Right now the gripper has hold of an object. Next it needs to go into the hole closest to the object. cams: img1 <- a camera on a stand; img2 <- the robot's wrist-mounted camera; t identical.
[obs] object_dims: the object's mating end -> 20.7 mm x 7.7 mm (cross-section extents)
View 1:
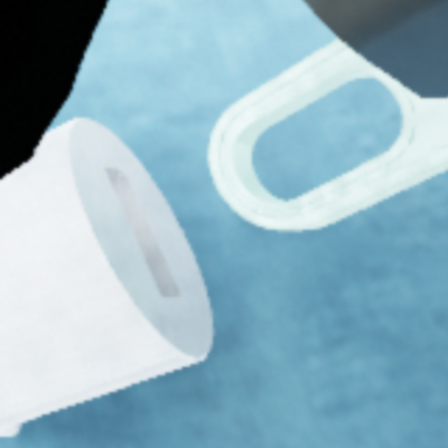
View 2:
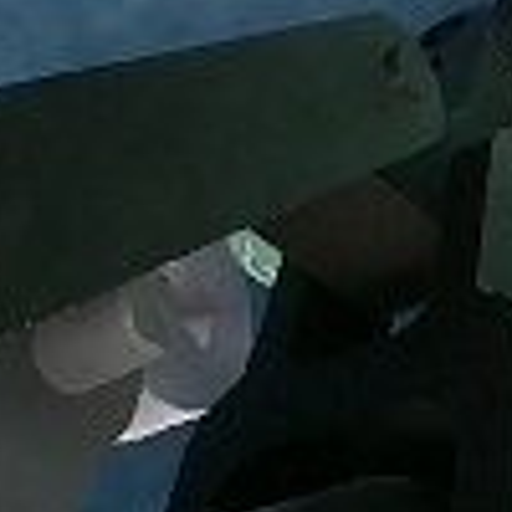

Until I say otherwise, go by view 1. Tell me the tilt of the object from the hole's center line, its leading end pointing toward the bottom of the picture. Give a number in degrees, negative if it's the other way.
4
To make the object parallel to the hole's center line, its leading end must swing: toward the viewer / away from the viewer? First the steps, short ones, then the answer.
If it were straight, the object would be seen about 77° from end-on
It's seen about 68° from end-on
Its rear end leans 77 - 68 = 9° toward the viewer, so its leading end points away from the viewer
Final answer: Toward
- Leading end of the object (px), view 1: (227,191)
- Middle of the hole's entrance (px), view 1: (142,230)
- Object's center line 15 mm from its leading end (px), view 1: (315,143)
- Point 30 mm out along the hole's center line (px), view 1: (325,150)
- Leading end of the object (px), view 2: (245,246)
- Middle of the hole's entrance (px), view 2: (173,278)
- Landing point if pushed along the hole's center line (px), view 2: (172,277)
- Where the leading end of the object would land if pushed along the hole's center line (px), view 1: (140,228)
